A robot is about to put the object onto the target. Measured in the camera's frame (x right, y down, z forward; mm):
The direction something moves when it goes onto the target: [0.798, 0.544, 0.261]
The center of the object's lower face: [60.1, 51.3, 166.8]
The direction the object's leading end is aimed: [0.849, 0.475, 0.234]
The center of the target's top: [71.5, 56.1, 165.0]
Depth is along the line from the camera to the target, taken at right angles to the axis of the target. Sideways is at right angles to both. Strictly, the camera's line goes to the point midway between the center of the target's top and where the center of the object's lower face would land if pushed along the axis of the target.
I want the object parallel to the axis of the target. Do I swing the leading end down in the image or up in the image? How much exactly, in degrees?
5° down
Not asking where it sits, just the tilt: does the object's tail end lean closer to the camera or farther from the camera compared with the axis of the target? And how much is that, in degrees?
2° farther
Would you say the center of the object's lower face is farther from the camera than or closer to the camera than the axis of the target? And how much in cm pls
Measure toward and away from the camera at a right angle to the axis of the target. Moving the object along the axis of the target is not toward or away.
0.50 cm farther
